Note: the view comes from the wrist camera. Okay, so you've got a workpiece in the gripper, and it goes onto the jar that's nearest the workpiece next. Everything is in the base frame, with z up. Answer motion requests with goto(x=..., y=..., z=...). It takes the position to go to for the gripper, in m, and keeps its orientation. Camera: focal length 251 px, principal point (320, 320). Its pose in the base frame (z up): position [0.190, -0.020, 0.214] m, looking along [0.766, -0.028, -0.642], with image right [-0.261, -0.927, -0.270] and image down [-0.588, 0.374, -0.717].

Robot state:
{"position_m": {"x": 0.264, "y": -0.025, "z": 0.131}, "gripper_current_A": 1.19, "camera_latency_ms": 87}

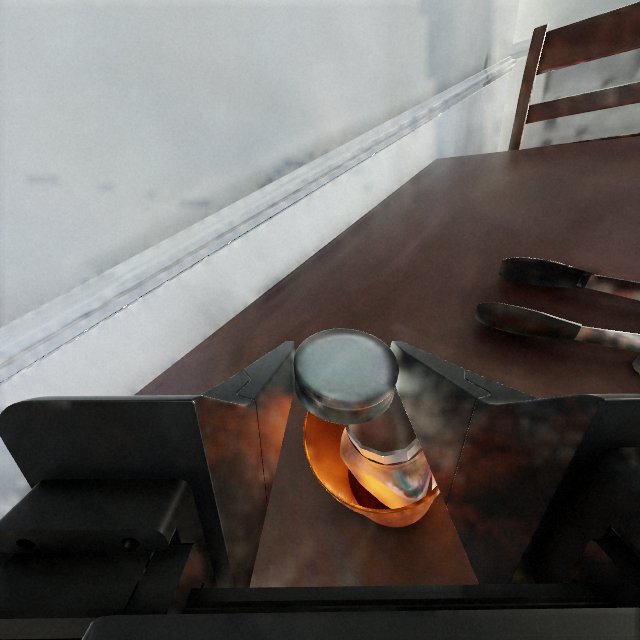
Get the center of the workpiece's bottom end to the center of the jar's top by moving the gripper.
goto(x=0.253, y=-0.036, z=0.113)
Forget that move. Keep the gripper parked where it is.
goto(x=0.264, y=-0.025, z=0.131)
